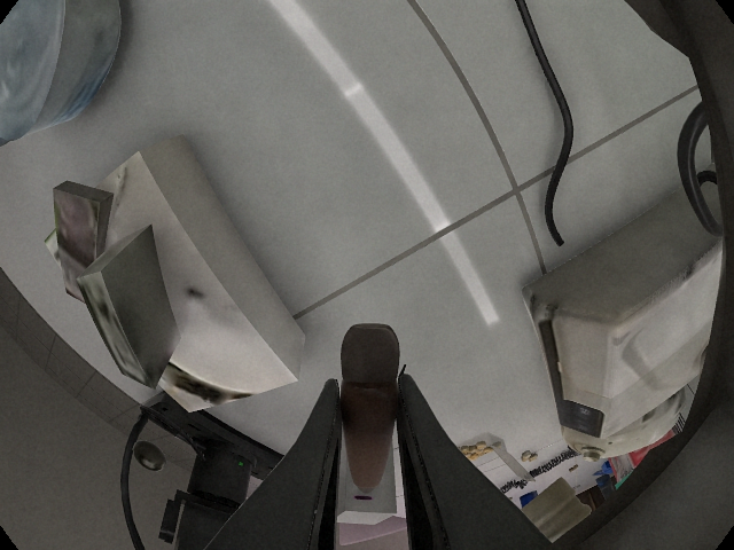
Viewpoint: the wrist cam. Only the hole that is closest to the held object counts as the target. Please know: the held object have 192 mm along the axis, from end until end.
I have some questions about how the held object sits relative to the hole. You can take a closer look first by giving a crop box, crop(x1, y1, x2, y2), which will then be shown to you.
crop(290, 420, 410, 540)
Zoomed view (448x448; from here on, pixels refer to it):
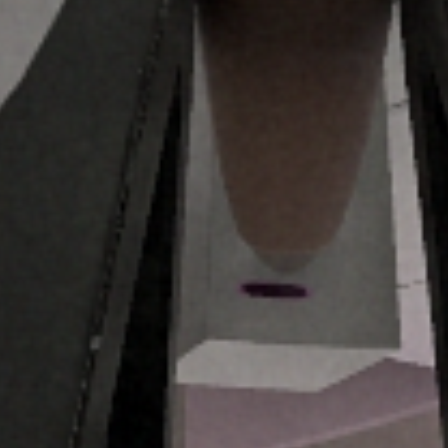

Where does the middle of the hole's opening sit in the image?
(274, 290)

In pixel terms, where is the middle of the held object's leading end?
(286, 272)

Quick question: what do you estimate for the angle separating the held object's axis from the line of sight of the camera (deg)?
11

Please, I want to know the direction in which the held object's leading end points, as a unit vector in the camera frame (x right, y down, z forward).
[-0.01, 0.78, 0.62]

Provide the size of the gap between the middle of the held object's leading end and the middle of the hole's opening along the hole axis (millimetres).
5

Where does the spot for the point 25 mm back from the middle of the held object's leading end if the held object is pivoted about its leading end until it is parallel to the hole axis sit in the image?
(328, 238)

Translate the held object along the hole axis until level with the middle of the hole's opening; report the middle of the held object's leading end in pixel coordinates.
(278, 278)

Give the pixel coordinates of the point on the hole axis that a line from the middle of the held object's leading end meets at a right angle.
(282, 284)

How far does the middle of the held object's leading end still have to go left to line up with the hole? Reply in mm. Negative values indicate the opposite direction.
1

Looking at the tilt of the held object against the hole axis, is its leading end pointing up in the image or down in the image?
up

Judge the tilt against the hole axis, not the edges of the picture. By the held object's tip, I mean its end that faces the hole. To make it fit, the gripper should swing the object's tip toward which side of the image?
Left

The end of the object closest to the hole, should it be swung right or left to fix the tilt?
It should be swung left.

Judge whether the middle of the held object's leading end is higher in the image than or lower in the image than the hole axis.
higher
